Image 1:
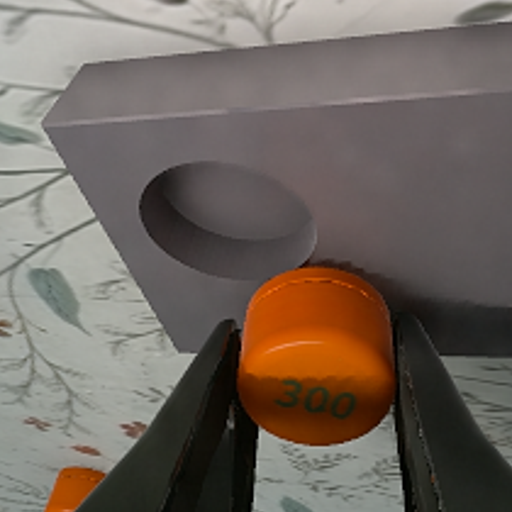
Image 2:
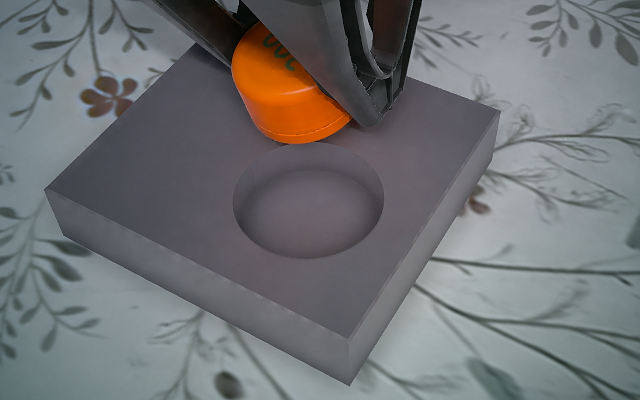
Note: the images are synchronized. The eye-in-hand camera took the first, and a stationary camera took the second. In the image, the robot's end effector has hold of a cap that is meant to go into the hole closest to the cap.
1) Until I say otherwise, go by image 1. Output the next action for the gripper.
Tilt the cap's tail end 3 degrees to the left and 14 degrees further from the camera, pivoting on its leading end. Move the cap 22.0 mm to the left and 17.7 mm nearer to the camera. Then guide it straight in.

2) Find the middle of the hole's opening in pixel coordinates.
(227, 226)

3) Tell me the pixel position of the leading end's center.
(317, 322)

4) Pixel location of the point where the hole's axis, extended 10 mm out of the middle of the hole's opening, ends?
(215, 268)

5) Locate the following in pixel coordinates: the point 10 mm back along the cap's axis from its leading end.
(316, 362)

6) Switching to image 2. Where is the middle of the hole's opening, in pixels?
(308, 197)

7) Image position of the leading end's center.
(307, 95)

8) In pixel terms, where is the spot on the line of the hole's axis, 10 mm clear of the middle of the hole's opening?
(306, 169)

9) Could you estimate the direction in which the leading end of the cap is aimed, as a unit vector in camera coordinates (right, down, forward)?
[0.25, 0.52, 0.82]

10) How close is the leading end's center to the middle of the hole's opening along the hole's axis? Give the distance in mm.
6.4 mm

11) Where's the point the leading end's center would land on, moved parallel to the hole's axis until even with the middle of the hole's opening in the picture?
(308, 113)

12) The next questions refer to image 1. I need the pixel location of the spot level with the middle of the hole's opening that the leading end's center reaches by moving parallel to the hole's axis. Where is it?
(320, 295)
